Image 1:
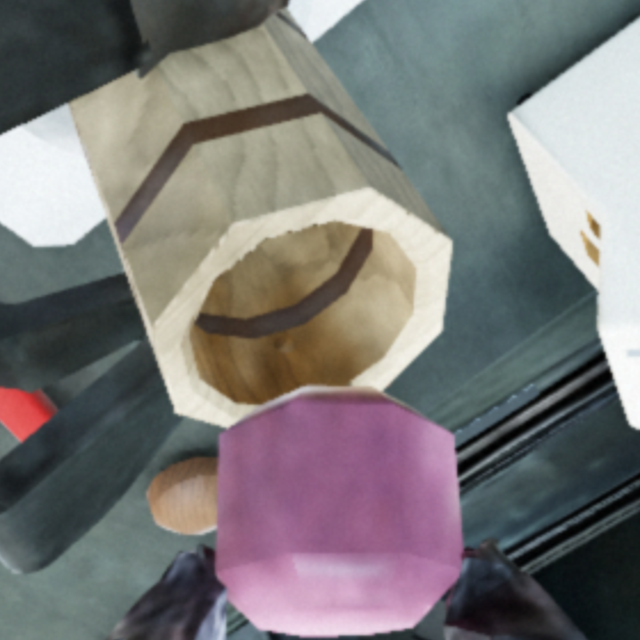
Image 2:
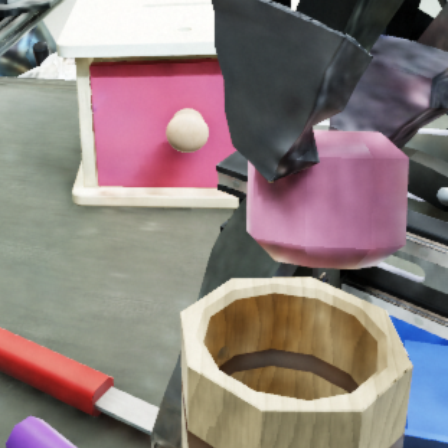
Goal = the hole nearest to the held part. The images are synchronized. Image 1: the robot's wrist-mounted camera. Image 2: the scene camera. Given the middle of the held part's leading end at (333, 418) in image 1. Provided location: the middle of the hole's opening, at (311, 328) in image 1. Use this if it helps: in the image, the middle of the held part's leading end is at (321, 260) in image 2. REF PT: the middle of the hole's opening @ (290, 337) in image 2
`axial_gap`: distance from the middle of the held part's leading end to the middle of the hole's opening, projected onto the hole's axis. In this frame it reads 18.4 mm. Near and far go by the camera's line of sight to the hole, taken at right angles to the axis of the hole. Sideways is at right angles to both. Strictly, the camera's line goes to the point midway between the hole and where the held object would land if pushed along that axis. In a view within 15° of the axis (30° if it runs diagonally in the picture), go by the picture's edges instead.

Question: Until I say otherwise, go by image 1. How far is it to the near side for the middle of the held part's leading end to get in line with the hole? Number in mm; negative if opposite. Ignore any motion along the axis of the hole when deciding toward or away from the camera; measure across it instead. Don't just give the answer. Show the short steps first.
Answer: Image 1: leading end at (333, 418), hole at (311, 328)
Image 2: leading end at (321, 260), hole at (290, 337)
Let g be the gap along the axis, d the offset away from image 1's camera, and s the offset to the right in image 1
s ≈ -2.6 mm
In image 1 it looks 10.9 mm out along the axis: 0.75 g + 0.66 d + 0.01 s = 10.9
In image 2 it looks 5.0 mm across the axis (right is positive): -0.95 d - 0.3 s = 5.0
Solving: g = 18.5 mm, d = -4.4 mm
Answer: -4.4

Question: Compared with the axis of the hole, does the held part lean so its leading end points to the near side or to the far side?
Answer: Near side
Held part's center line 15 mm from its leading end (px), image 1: (336, 536)
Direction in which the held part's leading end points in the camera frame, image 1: [-0.02, -0.93, 0.36]
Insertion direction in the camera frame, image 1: [-0.35, -0.77, 0.53]
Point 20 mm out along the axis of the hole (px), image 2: (294, 253)
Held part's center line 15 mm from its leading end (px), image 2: (323, 182)
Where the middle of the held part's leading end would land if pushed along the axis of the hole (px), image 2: (316, 337)
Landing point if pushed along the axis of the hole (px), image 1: (284, 317)
